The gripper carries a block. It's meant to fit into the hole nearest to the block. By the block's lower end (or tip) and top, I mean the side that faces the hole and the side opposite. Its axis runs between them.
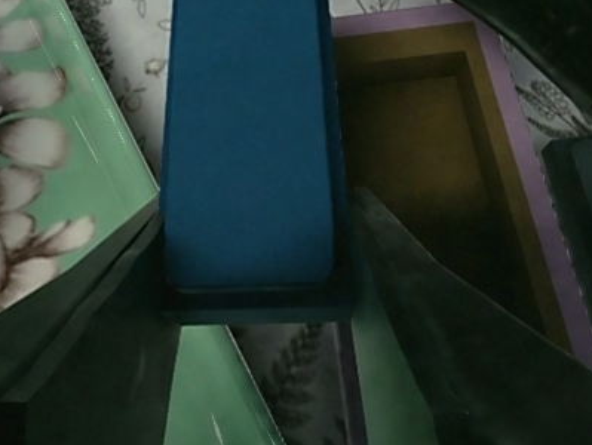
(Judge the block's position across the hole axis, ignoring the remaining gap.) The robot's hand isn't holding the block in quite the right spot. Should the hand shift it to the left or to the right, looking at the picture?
It should shift it to the right.
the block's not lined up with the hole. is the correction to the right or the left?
to the right
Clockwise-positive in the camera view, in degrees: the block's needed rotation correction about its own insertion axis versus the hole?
-4°
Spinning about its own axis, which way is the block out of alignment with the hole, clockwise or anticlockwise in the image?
It's out clockwise.
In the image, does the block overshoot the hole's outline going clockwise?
Yes.
